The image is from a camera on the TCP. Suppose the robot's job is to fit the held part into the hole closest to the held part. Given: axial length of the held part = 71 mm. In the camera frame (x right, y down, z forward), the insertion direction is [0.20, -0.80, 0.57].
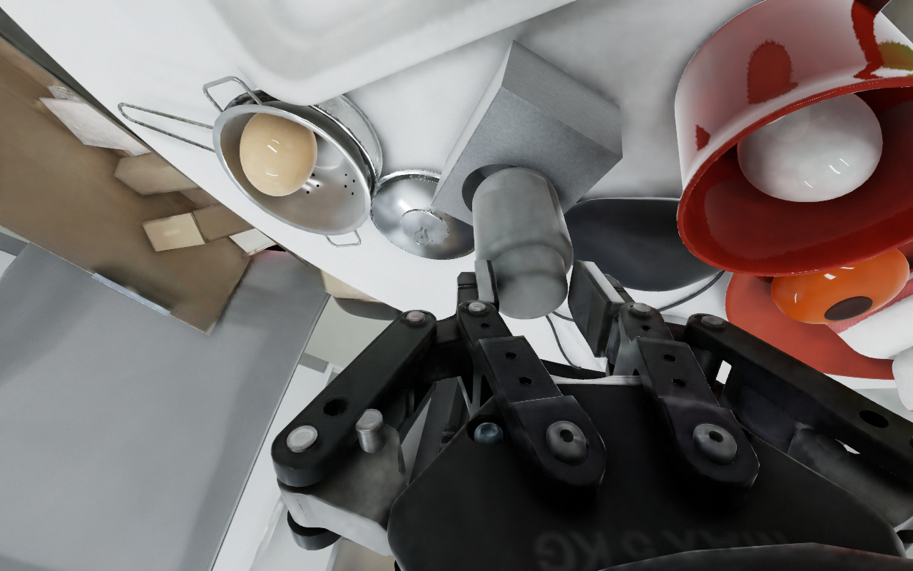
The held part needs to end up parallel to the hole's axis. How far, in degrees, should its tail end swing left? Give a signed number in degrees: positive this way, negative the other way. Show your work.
Leading end at [513, 201]
50 mm back along its center line: [524, 261]
If it were straight, that would be at [500, 275]
The difference has a component of 20.9 px right
At about 2.23 px/mm, that's 20.9 / 2.23 = 9.4 mm
Its tail end leans asin(9.4 / 50) = 11° that way, so its leading end points left
Answer: 11

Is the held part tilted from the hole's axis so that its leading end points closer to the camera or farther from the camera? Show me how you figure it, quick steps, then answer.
Leading end at [513, 201]
50 mm back along its center line: [524, 261]
If it were straight, that would be at [500, 275]
The difference has a component of 14.1 px closer to the camera
At about 1.38 px/mm, that's 14.1 / 1.38 = 10.2 mm
Its tail end leans asin(10.2 / 50) = 12° that way, so its leading end points farther from the camera
Answer: farther

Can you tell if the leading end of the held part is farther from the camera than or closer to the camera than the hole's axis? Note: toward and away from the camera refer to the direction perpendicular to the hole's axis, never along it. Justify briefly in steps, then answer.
Leading end at [513, 201], hole at [502, 196]
Gap along the axis ≈ 5.8 mm
Pushed straight in, it lands at [514, 194]
Its miss has a component of 4.1 px closer to the camera
Scale that way ≈ 1.41 px/mm
Offset = 4.1 / 1.41 = 2.9 mm
Answer: closer

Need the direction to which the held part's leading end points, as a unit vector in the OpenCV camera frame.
[0.00, -0.69, 0.73]

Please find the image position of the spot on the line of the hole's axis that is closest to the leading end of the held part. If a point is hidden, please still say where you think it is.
[500, 203]
